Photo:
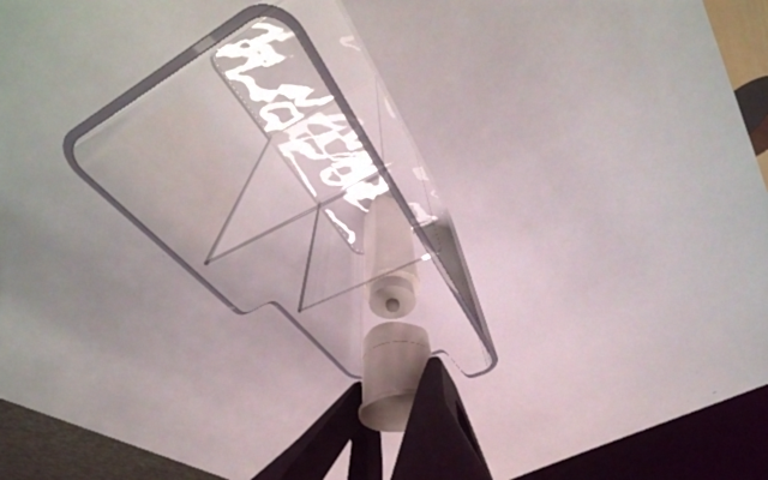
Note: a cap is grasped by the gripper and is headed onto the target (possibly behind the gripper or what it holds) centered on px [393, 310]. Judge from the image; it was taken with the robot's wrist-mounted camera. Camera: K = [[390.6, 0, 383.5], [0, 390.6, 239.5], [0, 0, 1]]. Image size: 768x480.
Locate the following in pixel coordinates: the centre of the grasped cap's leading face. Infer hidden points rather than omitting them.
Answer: [395, 341]
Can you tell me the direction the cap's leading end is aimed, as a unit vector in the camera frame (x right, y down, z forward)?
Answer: [-0.06, -0.67, 0.74]
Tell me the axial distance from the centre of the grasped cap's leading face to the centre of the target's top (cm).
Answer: 1.78 cm
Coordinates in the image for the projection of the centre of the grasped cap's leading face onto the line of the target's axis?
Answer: [396, 346]
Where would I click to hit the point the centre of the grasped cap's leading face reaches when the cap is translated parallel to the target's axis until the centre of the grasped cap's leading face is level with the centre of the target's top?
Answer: [392, 305]
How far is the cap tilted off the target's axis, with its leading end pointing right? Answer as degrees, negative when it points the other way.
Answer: -1
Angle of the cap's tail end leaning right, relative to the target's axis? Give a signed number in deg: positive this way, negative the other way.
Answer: +1
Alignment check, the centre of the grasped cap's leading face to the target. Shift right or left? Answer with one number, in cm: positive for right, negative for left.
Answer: +0.02
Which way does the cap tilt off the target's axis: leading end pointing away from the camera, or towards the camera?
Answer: Towards
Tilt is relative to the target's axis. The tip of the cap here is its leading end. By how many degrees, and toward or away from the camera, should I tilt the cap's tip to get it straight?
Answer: 6 degrees, away from the camera.
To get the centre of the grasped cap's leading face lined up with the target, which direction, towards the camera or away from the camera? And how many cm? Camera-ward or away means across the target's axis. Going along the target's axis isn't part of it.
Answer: Away, 0.28 cm
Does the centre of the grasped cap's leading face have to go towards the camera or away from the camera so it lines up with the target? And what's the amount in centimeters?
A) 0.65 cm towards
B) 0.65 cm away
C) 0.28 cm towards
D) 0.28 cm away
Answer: D
